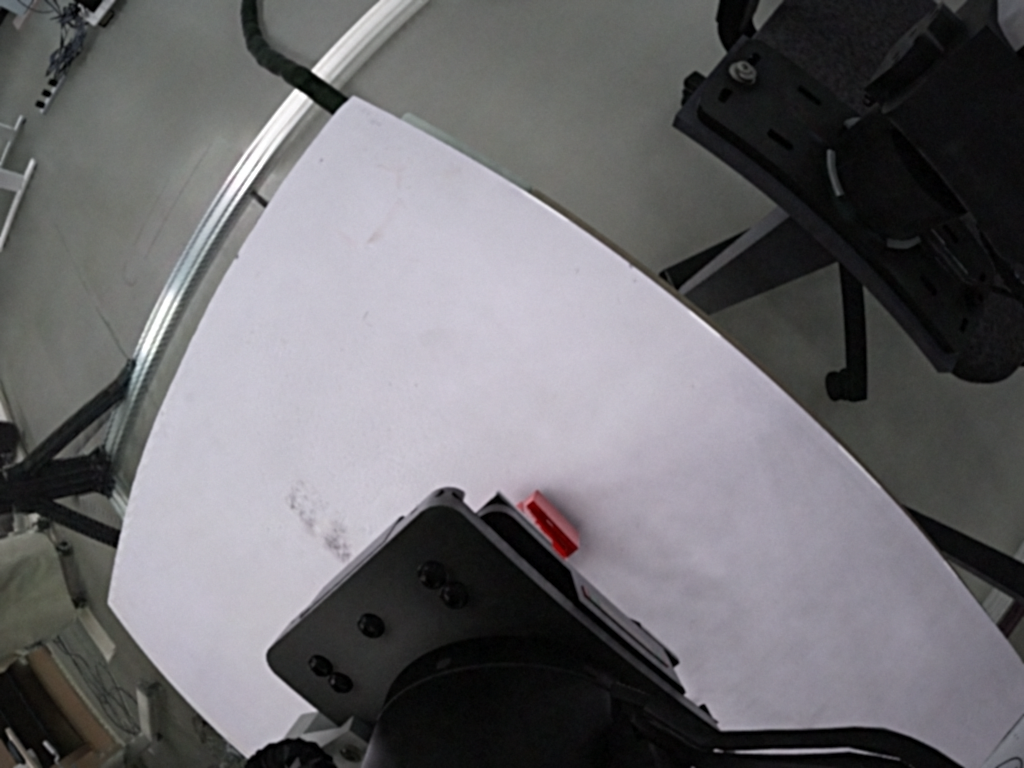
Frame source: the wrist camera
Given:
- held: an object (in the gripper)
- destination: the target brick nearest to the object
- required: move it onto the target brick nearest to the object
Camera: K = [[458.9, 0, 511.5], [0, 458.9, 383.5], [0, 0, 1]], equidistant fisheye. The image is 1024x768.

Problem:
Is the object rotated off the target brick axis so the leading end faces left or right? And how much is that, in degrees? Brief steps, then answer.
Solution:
Leading end at (515, 547)
10 mm back along its center line: (516, 557)
If it were straight, that would be at (511, 556)
The difference has a component of 4.2 px right
At about 2.42 px/mm, that's 4.2 / 2.42 = 1.7 mm
Its tail end leans asin(1.7 / 10) = 10° that way, so its leading end points left
=> left, 10°
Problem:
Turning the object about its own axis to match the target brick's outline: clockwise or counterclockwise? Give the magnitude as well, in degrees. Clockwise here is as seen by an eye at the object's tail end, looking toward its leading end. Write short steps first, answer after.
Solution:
Across its leading end, its midline runs from (487, 566) to (544, 527)
Matched to the target brick, that would run from (489, 569) to (542, 524)
So it's rolled about 6° clockwise
=> counterclockwise, 6°
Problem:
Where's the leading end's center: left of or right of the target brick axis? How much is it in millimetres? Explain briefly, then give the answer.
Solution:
Leading end at (515, 547), target brick at (530, 547)
Gap along the axis ≈ 8.4 mm
Pushed straight on, it lands at (518, 540)
Its miss has a component of 13.5 px left
Scale that way ≈ 2.22 px/mm
Offset = 13.5 / 2.22 = 6.1 mm
=> left, 6.1 mm
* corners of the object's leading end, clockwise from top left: (465, 541), (522, 500), (565, 552), (509, 590)
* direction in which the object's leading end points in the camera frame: [-0.02, -0.06, 1.00]
